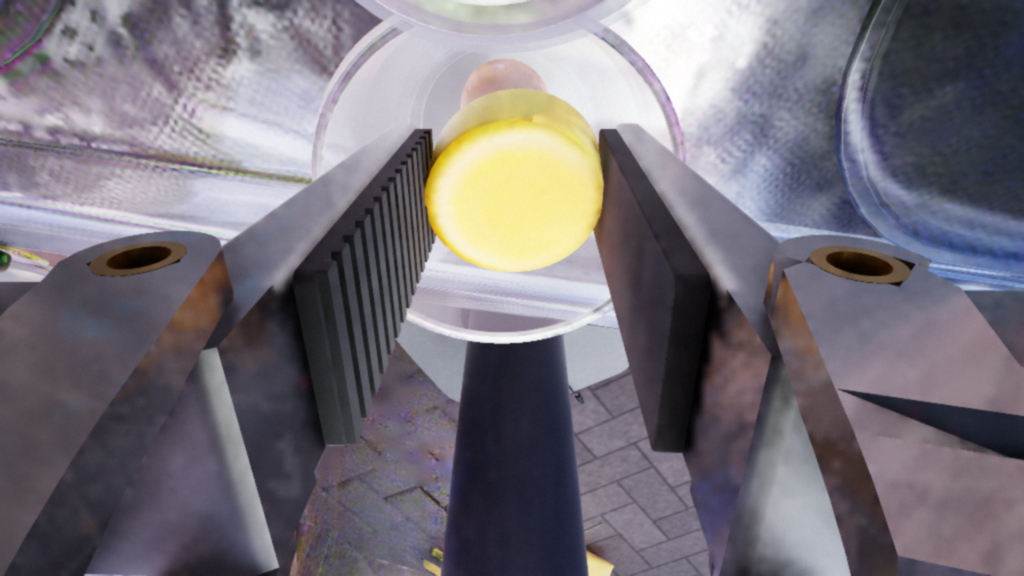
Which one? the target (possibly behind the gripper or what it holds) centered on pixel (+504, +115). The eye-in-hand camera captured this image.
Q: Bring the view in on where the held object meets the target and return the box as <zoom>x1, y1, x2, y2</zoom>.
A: <zoom>400, 40, 710, 350</zoom>
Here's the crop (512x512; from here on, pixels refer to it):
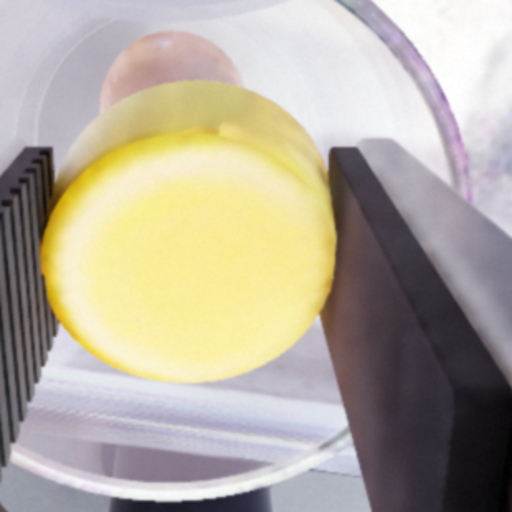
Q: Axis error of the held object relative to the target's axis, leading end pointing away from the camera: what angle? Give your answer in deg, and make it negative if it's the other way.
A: -7
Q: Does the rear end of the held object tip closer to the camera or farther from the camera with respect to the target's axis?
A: farther
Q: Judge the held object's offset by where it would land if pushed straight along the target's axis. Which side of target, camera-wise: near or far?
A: Near.
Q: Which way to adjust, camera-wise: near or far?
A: Far.
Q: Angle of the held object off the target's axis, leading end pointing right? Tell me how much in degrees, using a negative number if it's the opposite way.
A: 0
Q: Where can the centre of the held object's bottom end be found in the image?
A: (190, 208)
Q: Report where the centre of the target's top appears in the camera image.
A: (171, 125)
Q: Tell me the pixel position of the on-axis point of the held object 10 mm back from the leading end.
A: (190, 254)
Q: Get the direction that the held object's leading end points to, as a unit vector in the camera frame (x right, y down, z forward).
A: [0.01, -0.66, 0.75]
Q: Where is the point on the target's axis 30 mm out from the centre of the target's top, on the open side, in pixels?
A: (167, 196)
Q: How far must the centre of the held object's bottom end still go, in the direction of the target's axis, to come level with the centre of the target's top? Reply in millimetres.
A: 45 mm
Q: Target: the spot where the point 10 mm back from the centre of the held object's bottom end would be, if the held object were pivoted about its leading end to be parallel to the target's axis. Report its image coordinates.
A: (190, 244)
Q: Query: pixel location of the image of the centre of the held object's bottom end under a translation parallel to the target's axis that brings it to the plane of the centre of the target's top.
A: (190, 96)
